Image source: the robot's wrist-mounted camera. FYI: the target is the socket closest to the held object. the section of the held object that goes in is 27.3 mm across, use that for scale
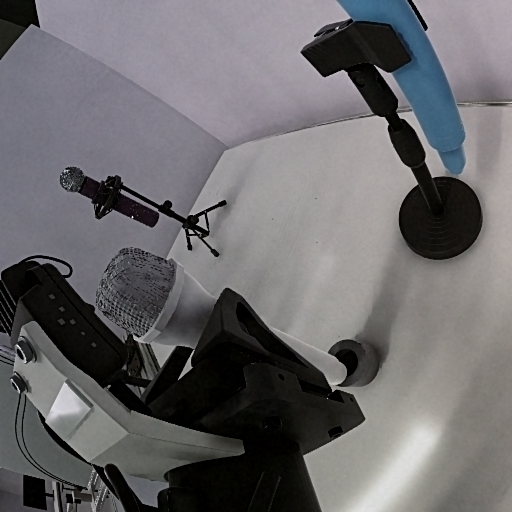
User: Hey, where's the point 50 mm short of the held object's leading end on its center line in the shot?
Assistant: (311, 365)
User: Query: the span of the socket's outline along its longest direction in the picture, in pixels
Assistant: 29 px
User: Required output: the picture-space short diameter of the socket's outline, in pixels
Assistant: 25 px
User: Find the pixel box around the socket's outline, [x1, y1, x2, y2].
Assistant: [332, 348, 357, 377]
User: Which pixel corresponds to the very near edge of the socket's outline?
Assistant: (357, 364)
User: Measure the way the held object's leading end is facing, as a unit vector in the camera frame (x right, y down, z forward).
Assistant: [0.69, 0.48, 0.54]
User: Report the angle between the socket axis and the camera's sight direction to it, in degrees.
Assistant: 28 degrees
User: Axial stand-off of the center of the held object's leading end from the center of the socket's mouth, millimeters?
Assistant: 4.3 mm
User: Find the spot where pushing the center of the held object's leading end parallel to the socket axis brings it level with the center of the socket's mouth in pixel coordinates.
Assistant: (339, 373)
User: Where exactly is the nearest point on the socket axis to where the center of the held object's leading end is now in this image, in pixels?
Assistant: (342, 362)
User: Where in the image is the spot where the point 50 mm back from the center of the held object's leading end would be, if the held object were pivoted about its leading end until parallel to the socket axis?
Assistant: (310, 370)
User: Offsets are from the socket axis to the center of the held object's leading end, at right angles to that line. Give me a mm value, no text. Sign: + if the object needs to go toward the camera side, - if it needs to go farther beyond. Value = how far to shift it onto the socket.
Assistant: 4.0
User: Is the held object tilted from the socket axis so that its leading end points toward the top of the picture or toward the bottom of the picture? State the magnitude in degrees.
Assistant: Down, 5 degrees
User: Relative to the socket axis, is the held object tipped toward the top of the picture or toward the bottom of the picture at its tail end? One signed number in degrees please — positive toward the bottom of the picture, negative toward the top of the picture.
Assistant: -5
